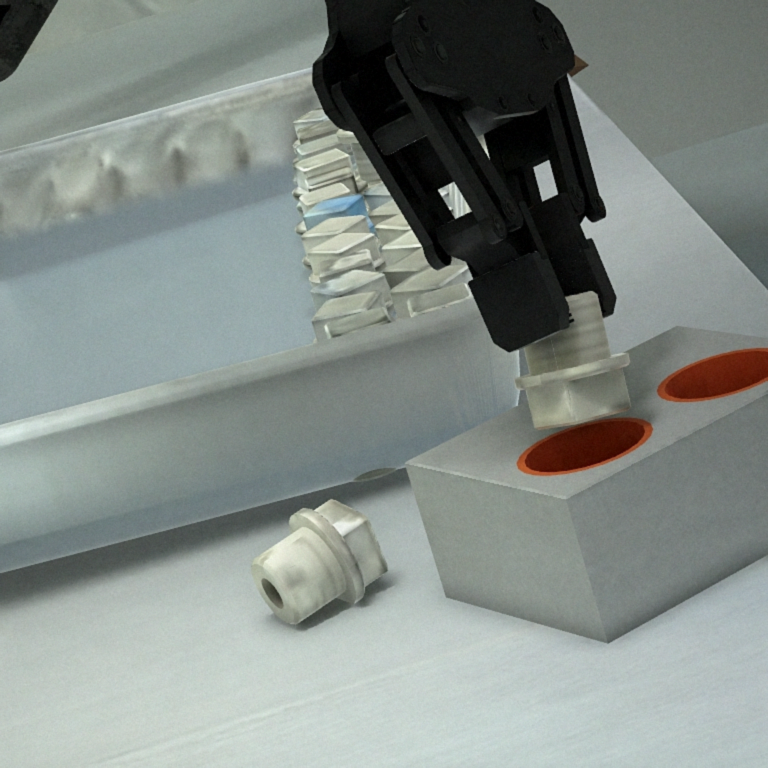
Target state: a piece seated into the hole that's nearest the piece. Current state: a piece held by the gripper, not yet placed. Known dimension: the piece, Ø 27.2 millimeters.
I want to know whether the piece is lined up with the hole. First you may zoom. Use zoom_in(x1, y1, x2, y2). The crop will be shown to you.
zoom_in(470, 310, 710, 550)
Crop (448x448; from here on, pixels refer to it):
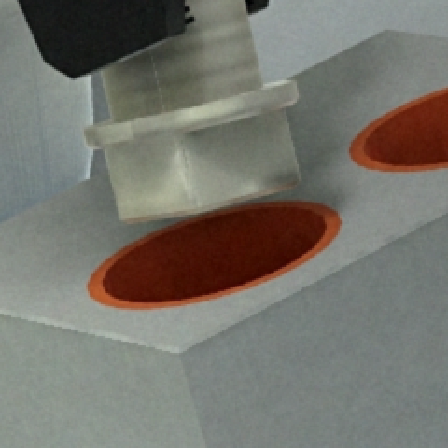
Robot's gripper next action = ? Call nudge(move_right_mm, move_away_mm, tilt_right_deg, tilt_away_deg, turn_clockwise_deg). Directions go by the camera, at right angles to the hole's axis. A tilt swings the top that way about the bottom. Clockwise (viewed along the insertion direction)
nudge(-1.4, -0.7, -3, -15, 0)
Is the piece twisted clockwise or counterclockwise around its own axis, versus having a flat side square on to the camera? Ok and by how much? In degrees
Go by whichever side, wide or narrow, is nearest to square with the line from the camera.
Counterclockwise, 34.8°
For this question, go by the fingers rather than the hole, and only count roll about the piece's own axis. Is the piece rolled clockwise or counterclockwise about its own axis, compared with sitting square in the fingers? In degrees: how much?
Clockwise, 30.1°
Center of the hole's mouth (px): (213, 254)
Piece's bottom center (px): (211, 205)
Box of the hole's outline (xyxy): [101, 207, 326, 302]
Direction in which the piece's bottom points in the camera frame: [0.23, 0.97, 0.03]
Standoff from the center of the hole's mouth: 6 mm
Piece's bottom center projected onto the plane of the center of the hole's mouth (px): (224, 249)
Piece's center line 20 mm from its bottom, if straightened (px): (169, 58)
